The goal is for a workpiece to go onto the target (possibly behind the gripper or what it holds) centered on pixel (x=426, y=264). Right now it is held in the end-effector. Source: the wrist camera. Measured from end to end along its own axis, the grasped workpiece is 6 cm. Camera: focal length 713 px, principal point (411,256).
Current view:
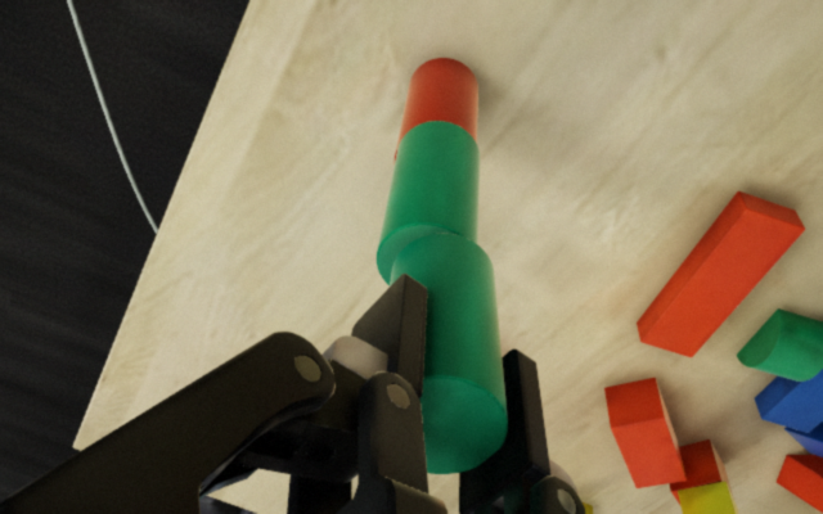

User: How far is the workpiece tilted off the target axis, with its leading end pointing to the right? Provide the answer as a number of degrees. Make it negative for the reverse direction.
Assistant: -2
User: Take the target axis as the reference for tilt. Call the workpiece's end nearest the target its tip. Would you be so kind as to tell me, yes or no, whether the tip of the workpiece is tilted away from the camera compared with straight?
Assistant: Yes
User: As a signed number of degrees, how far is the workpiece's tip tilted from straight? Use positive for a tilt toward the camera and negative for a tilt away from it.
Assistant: -8°
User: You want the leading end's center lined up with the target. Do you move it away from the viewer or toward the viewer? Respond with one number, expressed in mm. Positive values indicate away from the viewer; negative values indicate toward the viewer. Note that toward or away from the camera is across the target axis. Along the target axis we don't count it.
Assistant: -0.7
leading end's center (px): (442,276)
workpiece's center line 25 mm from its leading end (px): (441,330)
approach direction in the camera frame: [0.09, -0.63, 0.77]
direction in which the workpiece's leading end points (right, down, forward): [0.05, -0.53, 0.85]
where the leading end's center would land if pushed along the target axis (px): (443,267)
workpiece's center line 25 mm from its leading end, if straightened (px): (437,339)
